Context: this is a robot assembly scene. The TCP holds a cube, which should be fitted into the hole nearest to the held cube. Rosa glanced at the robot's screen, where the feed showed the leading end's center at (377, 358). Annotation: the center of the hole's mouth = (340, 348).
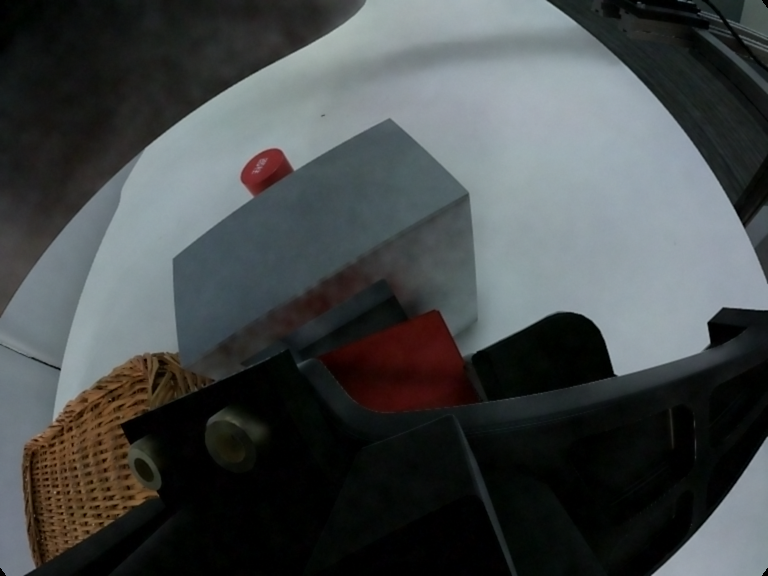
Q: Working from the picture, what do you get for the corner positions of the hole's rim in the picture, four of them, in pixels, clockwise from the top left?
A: (238, 364), (384, 277), (417, 334), (314, 392)
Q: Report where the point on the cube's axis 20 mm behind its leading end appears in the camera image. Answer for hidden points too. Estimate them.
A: (396, 406)
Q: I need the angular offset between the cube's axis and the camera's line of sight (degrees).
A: 72 degrees
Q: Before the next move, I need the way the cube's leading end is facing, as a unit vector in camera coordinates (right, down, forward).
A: [-0.35, -0.80, 0.49]
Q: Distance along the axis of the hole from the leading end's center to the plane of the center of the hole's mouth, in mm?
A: 4 mm
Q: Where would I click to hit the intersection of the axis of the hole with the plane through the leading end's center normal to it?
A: (345, 358)
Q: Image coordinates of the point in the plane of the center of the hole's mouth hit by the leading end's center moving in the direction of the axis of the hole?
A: (373, 349)
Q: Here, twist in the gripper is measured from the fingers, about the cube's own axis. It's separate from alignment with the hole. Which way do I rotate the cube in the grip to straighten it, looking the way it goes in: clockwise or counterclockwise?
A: counterclockwise
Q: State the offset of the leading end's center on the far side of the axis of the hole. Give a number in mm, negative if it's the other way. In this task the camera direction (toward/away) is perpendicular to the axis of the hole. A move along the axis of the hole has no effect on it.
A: 14
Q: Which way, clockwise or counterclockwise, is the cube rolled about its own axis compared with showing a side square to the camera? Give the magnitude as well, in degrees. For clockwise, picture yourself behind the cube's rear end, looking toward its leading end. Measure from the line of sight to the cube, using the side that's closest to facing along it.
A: Counterclockwise, 3 degrees
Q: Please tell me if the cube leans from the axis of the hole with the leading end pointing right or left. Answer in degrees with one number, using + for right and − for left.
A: 5
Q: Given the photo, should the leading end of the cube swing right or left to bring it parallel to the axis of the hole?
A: Left
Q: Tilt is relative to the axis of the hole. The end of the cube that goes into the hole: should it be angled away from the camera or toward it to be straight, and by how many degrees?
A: Away from the camera, 2°
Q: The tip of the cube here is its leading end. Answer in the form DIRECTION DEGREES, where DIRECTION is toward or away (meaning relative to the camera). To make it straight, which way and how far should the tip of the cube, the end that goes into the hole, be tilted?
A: away 2
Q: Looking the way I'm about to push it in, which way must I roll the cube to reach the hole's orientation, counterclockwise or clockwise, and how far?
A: Counterclockwise, 7°.
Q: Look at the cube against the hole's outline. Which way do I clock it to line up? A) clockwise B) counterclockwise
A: B
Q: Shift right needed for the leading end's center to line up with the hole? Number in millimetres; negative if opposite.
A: -11
